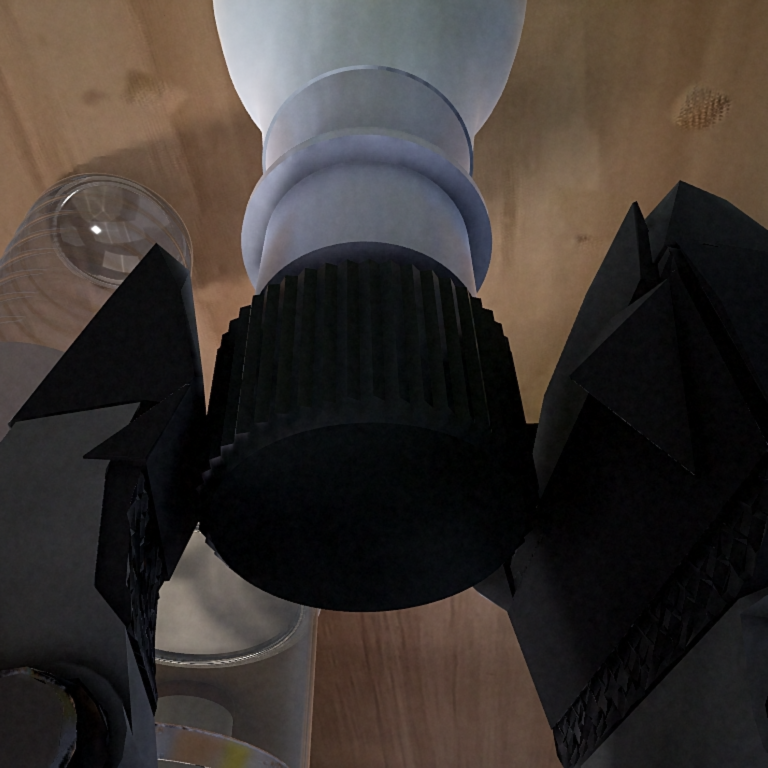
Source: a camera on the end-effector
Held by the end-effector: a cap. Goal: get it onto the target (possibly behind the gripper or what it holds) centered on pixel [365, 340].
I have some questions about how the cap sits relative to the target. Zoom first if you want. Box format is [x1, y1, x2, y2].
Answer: [160, 170, 610, 620]
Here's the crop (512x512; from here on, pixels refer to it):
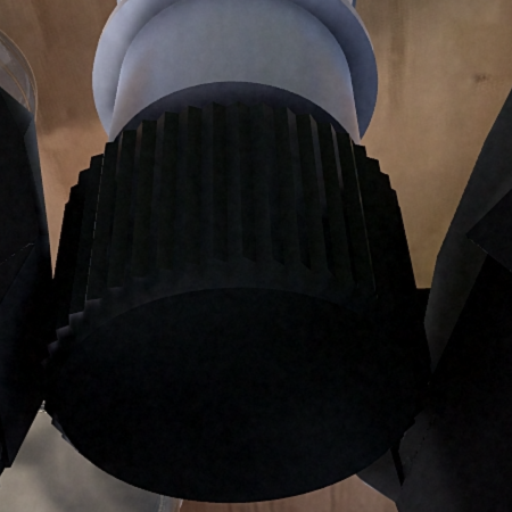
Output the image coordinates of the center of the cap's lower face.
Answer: (233, 237)
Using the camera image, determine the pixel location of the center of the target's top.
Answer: (234, 194)
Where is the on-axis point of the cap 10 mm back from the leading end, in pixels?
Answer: (234, 318)
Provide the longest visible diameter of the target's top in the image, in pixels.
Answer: 263
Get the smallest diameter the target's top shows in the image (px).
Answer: 203
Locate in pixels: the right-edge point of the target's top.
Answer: (366, 195)
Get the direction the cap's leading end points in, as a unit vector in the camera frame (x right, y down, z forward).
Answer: [-0.03, -0.70, 0.71]
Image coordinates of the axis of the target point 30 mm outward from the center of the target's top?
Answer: (231, 443)
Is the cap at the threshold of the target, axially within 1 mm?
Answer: No
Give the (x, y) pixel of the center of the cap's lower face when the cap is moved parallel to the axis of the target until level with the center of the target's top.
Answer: (233, 192)
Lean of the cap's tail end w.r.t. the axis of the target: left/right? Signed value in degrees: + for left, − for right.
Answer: -1
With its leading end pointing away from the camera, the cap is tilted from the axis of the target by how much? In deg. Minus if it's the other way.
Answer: -3
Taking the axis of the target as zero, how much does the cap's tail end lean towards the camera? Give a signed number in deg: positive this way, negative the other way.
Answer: -3
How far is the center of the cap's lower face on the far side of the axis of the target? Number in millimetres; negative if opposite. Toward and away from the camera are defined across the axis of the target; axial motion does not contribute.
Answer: 0
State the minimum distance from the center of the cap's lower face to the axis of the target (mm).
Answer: 0
